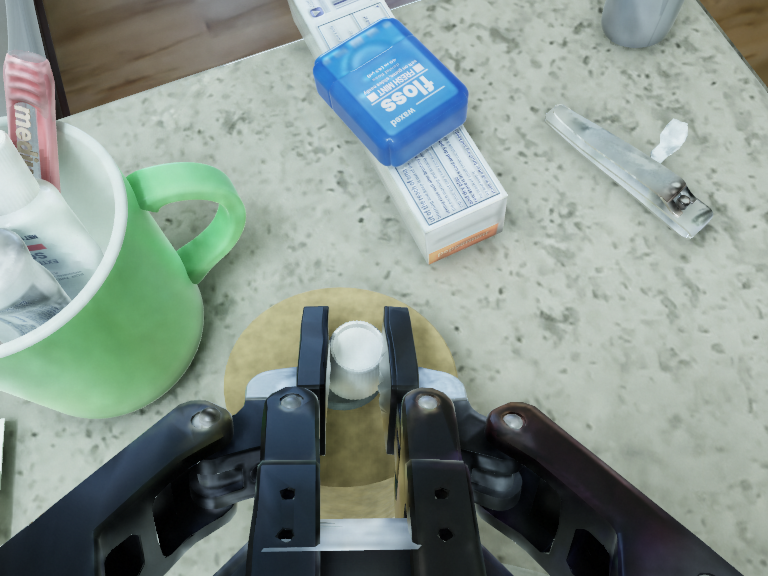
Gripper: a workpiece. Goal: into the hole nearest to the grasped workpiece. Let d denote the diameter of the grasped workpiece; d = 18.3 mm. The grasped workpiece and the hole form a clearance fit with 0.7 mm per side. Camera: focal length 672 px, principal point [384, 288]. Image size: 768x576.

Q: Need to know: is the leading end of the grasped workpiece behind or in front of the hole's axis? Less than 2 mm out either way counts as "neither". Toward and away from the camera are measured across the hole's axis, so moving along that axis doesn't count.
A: neither

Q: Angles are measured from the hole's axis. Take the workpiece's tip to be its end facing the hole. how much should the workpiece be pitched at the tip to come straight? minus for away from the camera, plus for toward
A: +14°

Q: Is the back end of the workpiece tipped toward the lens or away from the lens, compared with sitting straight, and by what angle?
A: Toward the lens, 14°
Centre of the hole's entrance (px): [342, 374]
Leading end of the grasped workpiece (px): [354, 370]
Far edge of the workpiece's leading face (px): [356, 341]
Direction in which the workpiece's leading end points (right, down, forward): [-0.08, 0.45, 0.89]
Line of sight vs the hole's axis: 33 degrees
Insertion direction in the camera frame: [-0.07, 0.65, 0.76]
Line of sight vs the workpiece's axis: 20 degrees
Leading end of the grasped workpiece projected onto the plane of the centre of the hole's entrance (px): [353, 376]
